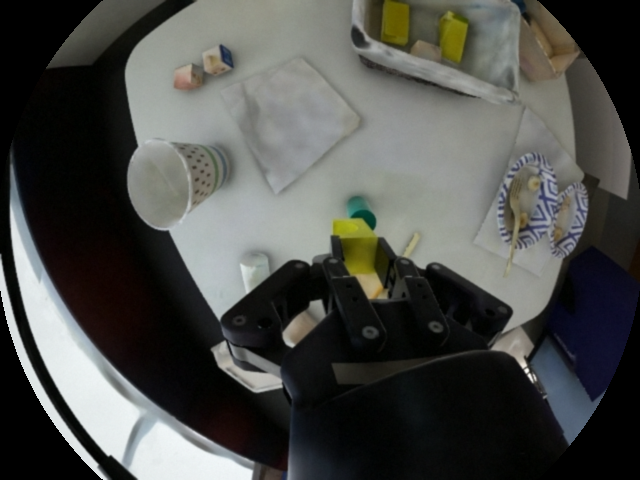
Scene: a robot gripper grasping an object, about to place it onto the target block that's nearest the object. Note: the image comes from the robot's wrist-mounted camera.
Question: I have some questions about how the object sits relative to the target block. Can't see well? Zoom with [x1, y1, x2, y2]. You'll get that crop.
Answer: [290, 170, 390, 270]
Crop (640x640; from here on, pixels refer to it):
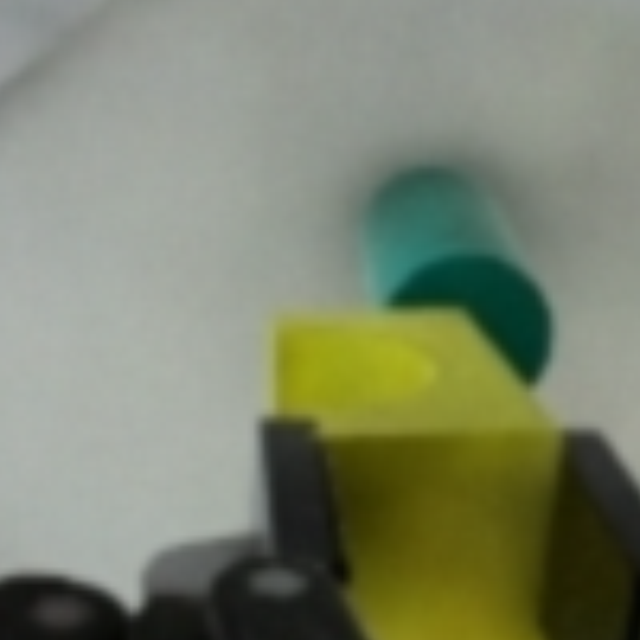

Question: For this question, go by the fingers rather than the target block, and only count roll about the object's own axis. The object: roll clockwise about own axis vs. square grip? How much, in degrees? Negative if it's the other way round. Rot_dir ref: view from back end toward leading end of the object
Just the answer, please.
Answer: -4

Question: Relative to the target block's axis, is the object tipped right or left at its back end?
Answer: right

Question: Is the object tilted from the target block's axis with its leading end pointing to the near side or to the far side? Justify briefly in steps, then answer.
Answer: Leading end at (367, 403)
50 mm back along its center line: (418, 523)
If it were straight, that would be at (390, 563)
The difference has a component of 31.4 px to the near side
At about 7.26 px/mm, that's 31.4 / 7.26 = 4.3 mm
Its back end leans asin(4.3 / 50) = 5° that way, so its leading end points to the far side
Final answer: far side

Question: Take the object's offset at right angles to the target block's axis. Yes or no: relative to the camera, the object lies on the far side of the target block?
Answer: Yes

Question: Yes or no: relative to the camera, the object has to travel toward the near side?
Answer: Yes

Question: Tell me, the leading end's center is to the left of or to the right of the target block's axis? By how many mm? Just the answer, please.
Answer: left, 17.5 mm
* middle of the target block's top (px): (466, 340)
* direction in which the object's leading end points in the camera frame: [-0.01, -0.32, 0.95]
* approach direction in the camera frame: [0.05, -0.42, 0.91]

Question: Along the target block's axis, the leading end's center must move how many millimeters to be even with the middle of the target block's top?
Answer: Hard to tell from this far: roughly 0 to 19 mm. A closer look would help.
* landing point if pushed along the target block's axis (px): (363, 377)
